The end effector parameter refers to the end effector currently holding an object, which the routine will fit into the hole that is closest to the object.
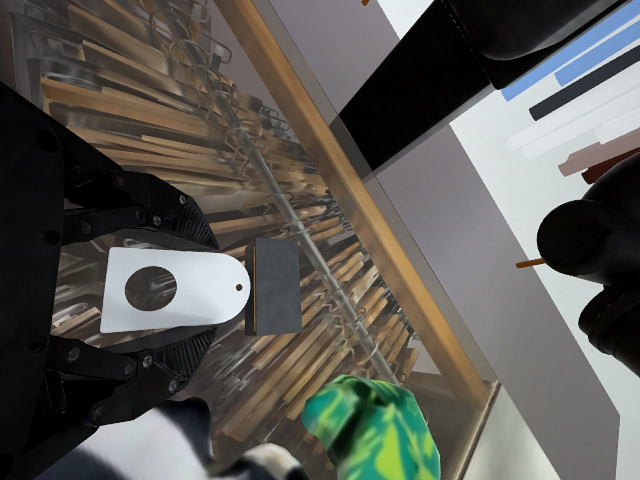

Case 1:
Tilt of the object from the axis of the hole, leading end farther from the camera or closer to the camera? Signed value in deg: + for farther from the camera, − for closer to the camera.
4

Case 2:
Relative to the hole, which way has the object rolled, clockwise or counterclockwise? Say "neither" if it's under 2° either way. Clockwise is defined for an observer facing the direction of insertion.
Clockwise

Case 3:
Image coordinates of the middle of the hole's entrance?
(254, 286)

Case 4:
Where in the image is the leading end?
(250, 287)

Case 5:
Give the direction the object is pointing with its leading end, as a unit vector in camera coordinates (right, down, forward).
[0.82, 0.09, 0.56]

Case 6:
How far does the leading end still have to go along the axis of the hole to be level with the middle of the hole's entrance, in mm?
2.4 mm

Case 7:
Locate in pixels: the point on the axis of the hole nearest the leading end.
(251, 287)

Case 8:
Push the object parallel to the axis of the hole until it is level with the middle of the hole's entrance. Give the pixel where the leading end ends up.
(253, 287)

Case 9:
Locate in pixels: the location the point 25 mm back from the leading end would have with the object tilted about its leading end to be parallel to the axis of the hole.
(215, 287)
